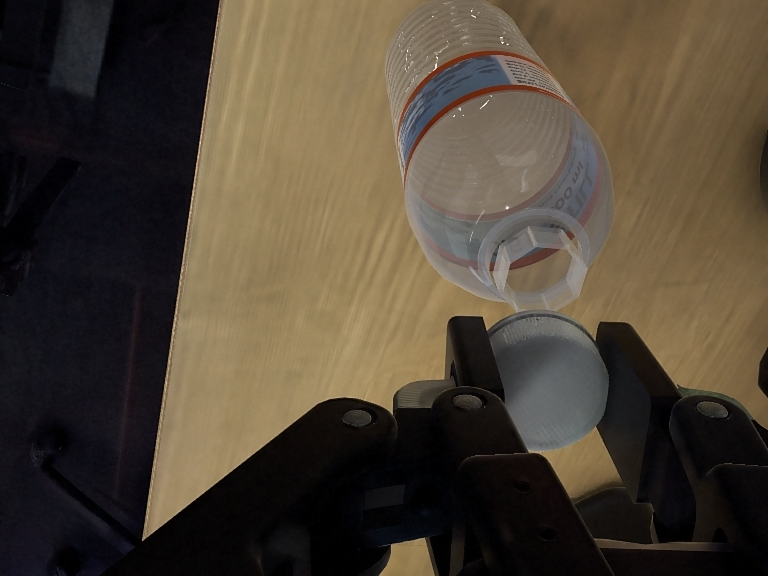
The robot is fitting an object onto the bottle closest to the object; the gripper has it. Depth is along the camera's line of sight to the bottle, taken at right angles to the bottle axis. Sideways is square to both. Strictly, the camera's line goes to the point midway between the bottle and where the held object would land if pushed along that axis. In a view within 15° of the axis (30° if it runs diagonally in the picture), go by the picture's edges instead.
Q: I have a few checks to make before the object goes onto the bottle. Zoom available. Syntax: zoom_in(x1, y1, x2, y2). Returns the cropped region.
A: zoom_in(350, 220, 610, 480)
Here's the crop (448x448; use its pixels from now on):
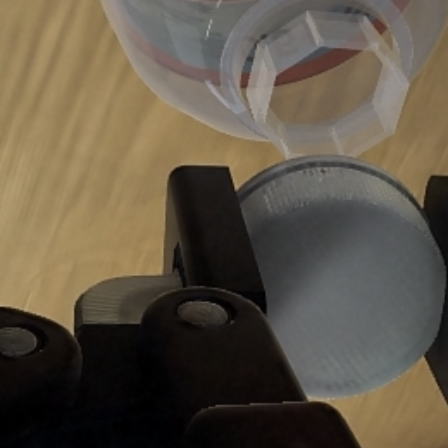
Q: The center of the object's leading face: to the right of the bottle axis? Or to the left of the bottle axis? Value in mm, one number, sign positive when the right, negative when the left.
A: -9.3
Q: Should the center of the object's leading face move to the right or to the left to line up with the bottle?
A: right
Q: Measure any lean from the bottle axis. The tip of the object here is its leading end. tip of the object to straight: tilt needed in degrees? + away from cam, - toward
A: -14°
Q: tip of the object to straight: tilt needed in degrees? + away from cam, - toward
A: -14°
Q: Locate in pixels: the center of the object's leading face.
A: (317, 258)
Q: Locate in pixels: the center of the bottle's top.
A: (332, 103)
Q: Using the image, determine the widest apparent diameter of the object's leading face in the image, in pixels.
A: 228
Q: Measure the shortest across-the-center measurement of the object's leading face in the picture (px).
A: 201
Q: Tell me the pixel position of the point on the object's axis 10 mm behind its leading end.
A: (331, 293)
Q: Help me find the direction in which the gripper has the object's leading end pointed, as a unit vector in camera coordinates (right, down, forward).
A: [0.02, -0.34, 0.94]
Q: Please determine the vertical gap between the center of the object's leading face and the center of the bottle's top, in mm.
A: 36.2
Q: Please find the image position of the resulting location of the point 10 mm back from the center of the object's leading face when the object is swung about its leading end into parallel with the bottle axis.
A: (335, 310)
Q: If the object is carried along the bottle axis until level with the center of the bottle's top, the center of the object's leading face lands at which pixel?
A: (266, 105)
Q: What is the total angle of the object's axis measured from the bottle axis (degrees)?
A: 14
